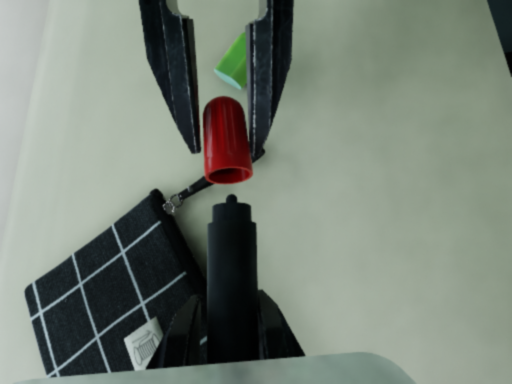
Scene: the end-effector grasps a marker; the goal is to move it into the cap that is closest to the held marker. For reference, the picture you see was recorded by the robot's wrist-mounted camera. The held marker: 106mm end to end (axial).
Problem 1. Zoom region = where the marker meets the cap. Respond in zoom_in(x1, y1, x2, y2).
zoom_in(110, 110, 350, 350)
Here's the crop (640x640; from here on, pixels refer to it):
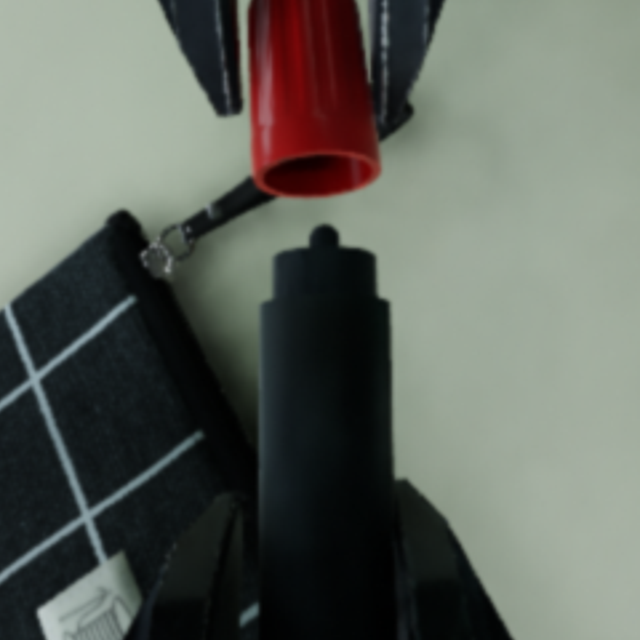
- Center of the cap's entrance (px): [317, 176]
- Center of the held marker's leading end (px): [324, 224]
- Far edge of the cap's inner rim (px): [319, 195]
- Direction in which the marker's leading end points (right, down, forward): [-0.03, -0.96, 0.27]
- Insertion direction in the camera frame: [-0.11, -0.94, 0.32]

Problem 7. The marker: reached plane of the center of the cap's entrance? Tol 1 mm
No
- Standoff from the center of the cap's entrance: 8 mm
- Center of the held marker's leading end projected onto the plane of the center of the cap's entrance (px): [319, 176]
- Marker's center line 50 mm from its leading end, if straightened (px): [356, 583]
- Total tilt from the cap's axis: 5°
